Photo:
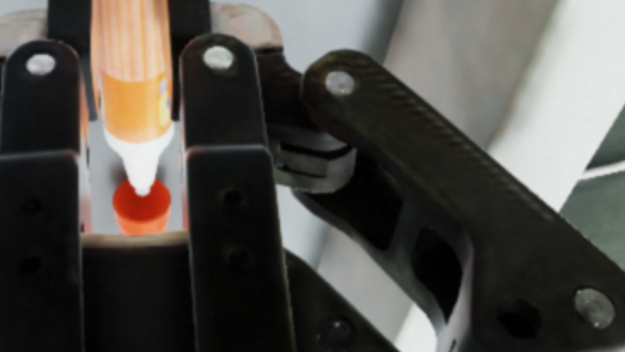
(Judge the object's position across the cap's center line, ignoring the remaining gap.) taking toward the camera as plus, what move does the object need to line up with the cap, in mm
+2 mm

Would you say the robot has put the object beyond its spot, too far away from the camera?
Yes

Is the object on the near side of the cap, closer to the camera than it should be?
No
